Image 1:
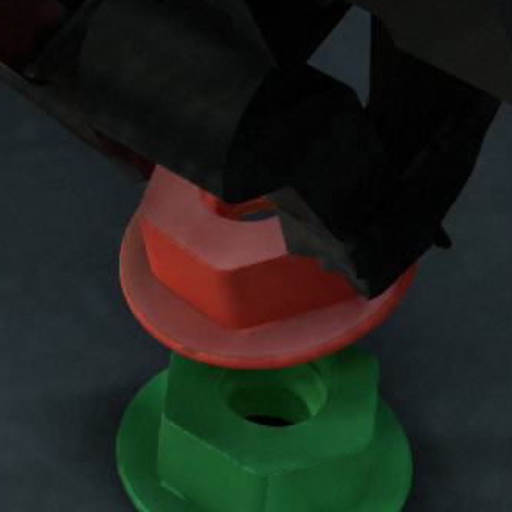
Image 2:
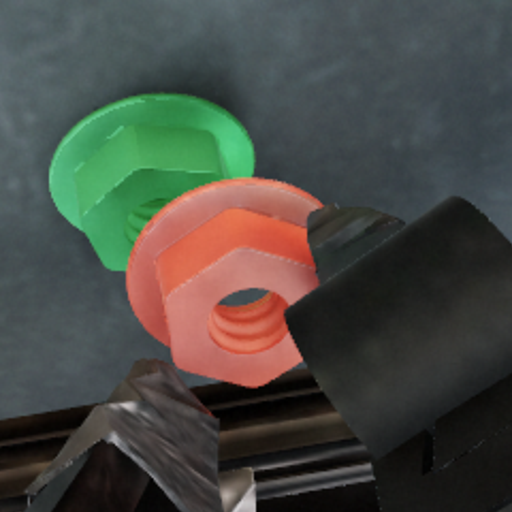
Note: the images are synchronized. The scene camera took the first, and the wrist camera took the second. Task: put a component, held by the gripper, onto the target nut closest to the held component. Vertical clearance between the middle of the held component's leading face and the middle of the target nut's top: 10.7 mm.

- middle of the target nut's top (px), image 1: [273, 385]
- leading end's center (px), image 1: [270, 256]
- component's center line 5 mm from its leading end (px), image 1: [263, 226]
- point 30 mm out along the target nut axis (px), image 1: [297, 192]
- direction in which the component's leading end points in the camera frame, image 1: [0.19, 0.70, 0.69]
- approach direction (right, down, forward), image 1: [-0.04, 0.75, 0.66]
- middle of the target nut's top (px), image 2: [162, 226]
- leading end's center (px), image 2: [237, 270]
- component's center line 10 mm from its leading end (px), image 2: [246, 310]
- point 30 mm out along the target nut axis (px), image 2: [191, 380]
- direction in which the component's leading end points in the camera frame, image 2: [-0.10, -0.58, 0.81]
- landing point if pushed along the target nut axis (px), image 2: [225, 219]
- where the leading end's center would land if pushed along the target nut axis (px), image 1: [262, 322]
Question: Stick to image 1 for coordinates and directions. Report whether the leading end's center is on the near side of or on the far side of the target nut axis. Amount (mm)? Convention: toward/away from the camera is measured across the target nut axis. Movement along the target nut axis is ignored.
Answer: far side, 9.9 mm
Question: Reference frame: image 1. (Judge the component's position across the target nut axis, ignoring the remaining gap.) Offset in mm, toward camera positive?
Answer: -9.9 mm
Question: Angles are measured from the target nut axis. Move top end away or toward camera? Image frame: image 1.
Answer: away
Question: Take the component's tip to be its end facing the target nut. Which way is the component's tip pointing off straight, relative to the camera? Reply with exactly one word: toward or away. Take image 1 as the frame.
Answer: away
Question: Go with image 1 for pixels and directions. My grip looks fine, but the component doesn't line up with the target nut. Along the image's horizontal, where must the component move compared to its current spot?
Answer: To the right of it.
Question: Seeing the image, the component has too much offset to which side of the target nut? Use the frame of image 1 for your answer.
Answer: The left
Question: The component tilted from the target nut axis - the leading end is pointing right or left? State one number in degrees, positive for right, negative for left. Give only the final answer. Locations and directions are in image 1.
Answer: 12
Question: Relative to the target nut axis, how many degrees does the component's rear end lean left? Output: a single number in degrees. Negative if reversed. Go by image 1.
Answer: 12
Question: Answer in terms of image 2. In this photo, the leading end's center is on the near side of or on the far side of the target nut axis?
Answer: far side
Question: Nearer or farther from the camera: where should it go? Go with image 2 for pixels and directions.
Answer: nearer
